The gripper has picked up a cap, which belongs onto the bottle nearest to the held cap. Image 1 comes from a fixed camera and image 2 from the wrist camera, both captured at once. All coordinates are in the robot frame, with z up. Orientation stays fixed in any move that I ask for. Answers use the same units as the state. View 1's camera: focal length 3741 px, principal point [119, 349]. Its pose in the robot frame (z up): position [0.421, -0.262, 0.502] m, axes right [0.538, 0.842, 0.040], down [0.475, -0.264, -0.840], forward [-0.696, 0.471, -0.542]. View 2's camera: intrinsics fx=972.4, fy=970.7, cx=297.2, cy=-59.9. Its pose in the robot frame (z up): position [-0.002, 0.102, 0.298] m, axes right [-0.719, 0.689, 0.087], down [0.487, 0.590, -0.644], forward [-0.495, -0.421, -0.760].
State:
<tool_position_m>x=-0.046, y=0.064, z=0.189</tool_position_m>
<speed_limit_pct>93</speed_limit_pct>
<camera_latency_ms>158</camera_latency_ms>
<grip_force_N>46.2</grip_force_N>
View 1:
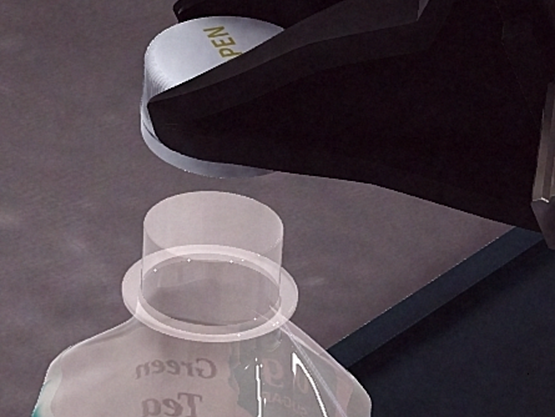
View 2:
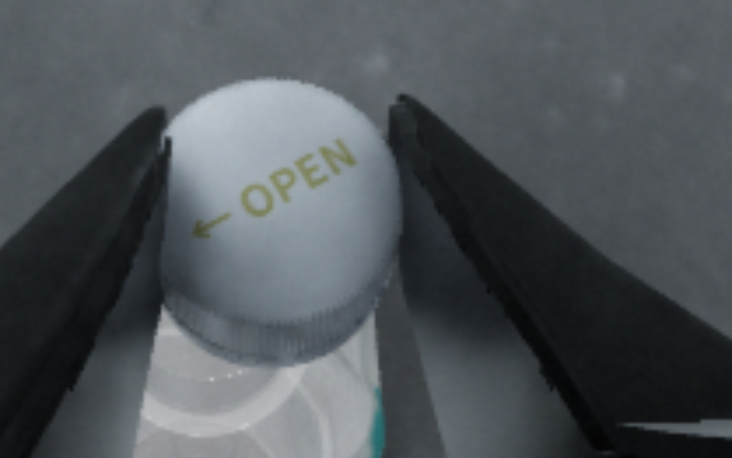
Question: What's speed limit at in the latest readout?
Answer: 93%
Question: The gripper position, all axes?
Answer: x=-0.046, y=0.064, z=0.189
